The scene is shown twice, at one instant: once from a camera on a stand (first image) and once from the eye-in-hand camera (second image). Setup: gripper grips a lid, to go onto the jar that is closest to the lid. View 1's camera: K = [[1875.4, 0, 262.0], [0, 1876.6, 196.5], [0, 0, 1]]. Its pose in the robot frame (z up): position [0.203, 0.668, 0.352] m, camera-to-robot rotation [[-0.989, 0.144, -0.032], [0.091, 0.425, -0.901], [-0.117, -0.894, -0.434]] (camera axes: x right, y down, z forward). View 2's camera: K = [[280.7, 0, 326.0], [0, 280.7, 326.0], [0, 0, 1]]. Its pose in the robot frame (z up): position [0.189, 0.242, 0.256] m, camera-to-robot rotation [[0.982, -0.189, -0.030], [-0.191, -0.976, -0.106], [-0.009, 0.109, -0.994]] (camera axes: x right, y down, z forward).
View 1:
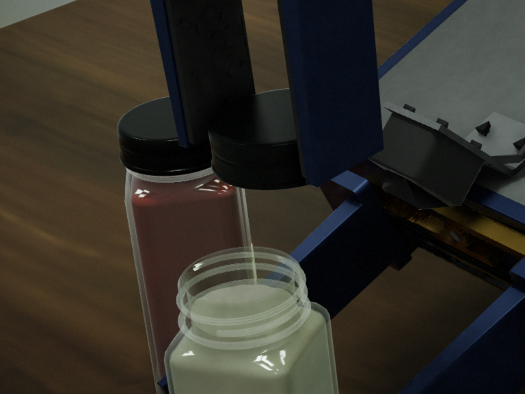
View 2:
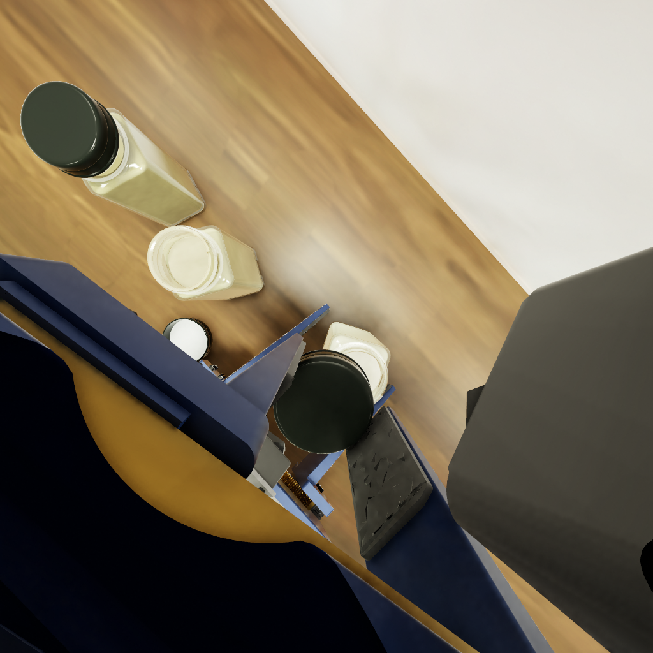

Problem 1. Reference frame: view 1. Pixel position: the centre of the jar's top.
(239, 274)

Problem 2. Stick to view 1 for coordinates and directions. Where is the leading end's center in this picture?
(286, 157)

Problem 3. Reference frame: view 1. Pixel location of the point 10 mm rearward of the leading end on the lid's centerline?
(281, 124)

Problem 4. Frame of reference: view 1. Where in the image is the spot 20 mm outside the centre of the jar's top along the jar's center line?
(230, 212)

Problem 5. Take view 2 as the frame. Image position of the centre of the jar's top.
(356, 378)

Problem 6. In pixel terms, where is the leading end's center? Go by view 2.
(323, 395)

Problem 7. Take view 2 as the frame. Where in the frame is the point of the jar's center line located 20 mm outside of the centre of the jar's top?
(360, 390)

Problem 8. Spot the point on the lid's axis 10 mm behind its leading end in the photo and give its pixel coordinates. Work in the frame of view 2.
(323, 404)

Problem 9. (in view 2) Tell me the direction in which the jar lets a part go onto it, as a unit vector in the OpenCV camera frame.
[0.01, -0.11, 0.99]

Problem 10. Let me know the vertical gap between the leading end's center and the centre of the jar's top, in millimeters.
37.6 mm

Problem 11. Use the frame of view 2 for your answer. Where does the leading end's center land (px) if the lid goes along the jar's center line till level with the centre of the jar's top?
(324, 372)

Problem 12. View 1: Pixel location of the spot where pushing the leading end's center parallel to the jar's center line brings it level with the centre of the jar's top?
(300, 277)

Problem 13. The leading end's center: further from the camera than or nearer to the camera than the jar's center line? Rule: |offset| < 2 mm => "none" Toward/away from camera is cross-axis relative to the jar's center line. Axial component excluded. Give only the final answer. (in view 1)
nearer

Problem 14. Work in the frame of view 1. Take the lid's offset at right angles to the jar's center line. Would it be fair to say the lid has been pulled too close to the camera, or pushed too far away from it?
pulled

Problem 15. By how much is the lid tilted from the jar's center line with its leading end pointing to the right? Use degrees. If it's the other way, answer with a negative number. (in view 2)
-1

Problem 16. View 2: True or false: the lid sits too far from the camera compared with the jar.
False

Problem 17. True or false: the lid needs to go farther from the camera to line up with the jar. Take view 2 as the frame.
True
